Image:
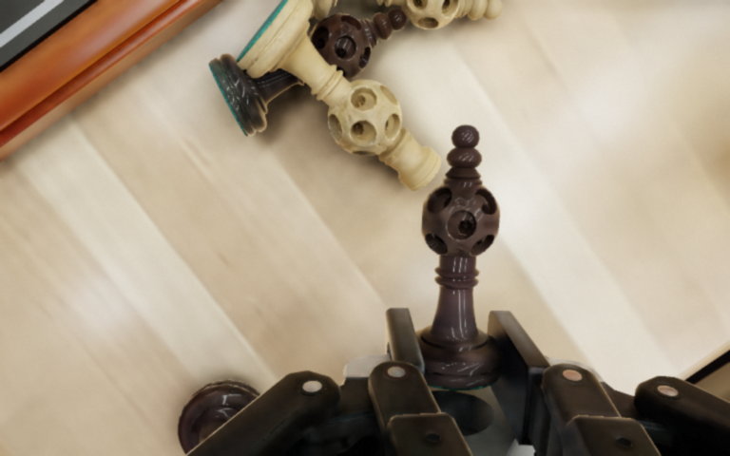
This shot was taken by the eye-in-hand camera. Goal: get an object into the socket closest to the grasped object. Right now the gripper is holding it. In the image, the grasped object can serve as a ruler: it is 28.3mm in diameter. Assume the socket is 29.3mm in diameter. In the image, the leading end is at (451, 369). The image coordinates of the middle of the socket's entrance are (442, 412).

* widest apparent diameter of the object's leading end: 100 px
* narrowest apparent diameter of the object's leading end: 40 px
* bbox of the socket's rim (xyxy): [392, 390, 494, 437]
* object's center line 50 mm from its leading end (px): (459, 196)
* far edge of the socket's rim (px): (442, 390)
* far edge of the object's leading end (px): (451, 350)
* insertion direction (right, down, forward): [0.04, 0.99, 0.13]
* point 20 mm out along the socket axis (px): (441, 346)
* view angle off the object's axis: 66°
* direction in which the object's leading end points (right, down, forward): [-0.01, 0.99, 0.17]
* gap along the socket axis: 13.2 mm
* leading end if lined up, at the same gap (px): (441, 368)
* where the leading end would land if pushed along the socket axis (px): (452, 412)
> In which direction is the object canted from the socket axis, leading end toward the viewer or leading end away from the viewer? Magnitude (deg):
away, 1°
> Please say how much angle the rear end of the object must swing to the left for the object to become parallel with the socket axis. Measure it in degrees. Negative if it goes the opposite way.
3
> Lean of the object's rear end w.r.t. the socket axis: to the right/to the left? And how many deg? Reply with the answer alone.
right, 3°
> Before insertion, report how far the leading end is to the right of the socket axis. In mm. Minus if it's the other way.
2.9
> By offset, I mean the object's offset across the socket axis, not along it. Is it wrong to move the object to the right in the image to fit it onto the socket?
Yes
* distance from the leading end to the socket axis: 2.9 mm
